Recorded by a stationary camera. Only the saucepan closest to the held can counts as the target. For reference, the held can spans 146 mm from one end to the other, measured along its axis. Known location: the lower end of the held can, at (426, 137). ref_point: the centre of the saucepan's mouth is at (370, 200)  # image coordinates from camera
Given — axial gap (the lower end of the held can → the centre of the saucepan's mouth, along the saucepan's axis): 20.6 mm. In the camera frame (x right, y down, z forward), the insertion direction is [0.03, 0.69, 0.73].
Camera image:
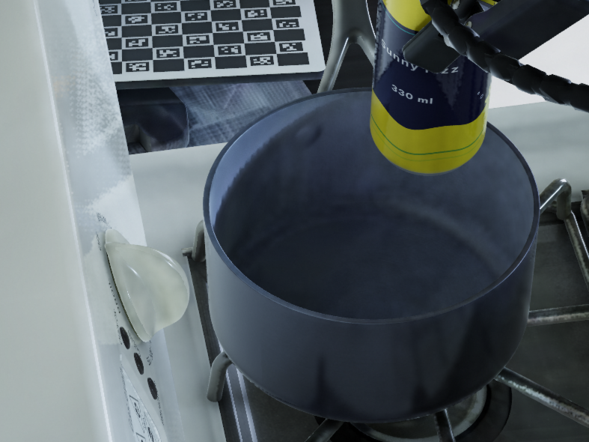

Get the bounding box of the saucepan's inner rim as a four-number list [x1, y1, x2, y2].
[209, 91, 532, 319]
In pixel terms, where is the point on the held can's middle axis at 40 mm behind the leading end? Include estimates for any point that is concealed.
(431, 85)
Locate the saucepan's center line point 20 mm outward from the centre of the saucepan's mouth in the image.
(371, 171)
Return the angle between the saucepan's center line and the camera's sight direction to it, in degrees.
45°
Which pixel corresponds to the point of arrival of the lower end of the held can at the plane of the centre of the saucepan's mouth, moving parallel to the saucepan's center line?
(425, 167)
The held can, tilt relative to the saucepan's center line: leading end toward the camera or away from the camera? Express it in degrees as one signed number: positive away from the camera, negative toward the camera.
8
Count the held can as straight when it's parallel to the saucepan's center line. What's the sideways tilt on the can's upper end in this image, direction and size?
Right, 2°
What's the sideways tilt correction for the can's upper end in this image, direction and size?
Left, 2°
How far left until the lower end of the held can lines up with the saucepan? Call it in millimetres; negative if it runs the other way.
26.3
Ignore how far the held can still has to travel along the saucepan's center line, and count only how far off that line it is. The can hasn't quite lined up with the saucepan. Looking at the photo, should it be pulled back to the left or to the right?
It should be pulled back to the left.
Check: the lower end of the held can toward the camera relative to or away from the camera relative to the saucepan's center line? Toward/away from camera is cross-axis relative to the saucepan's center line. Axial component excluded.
Away
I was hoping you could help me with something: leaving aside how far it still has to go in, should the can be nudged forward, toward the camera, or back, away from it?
forward
